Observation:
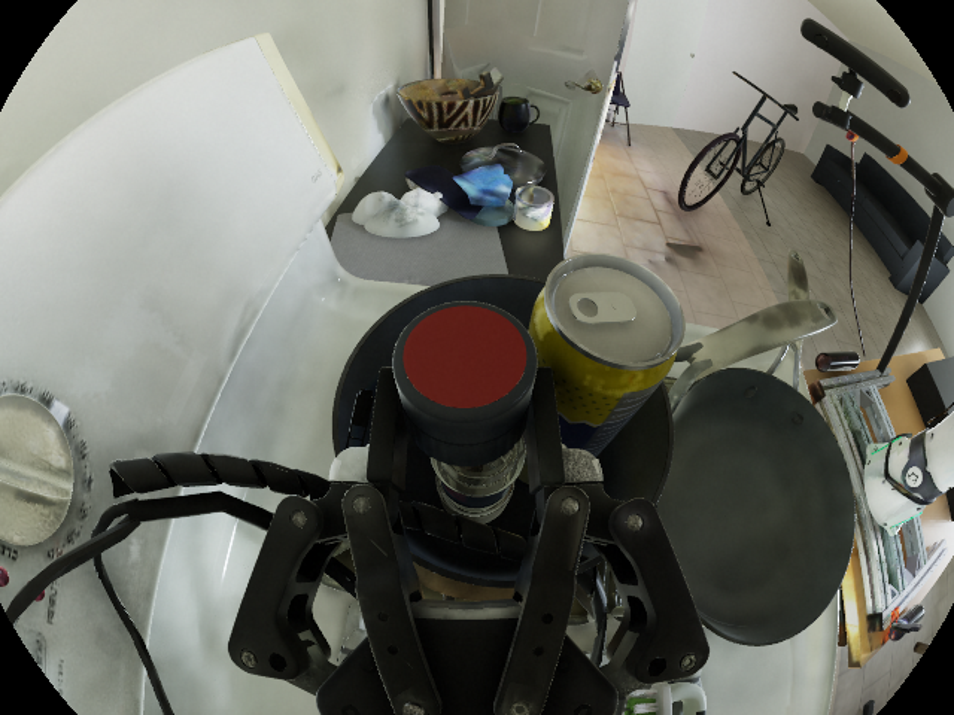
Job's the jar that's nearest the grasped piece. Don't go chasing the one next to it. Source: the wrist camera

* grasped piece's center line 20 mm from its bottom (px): (465, 378)
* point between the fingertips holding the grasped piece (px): (466, 376)

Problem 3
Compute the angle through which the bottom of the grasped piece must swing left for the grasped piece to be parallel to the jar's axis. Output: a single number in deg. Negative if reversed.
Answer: 0
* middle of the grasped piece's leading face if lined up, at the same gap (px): (479, 418)
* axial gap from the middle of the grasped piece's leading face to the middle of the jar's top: 18.3 mm
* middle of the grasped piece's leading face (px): (466, 407)
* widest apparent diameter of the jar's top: 84 px
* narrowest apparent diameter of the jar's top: 77 px

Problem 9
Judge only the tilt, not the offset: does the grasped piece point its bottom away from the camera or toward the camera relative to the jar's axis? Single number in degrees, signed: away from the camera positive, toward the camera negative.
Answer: 0
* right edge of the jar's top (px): (521, 438)

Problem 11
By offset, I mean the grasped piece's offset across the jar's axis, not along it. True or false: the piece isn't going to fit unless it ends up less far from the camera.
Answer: True
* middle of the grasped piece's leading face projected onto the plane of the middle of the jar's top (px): (466, 427)
